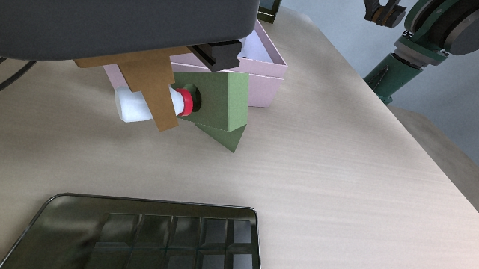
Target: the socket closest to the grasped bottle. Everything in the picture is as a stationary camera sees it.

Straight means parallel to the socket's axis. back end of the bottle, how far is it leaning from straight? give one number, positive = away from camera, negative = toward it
+9.9°
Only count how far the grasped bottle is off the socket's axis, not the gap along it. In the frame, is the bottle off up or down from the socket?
down
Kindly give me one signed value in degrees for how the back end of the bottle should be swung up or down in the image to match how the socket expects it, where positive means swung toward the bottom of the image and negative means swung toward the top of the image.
+6.3°
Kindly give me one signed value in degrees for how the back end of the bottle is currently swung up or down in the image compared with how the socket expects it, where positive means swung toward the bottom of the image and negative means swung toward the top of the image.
-6.3°
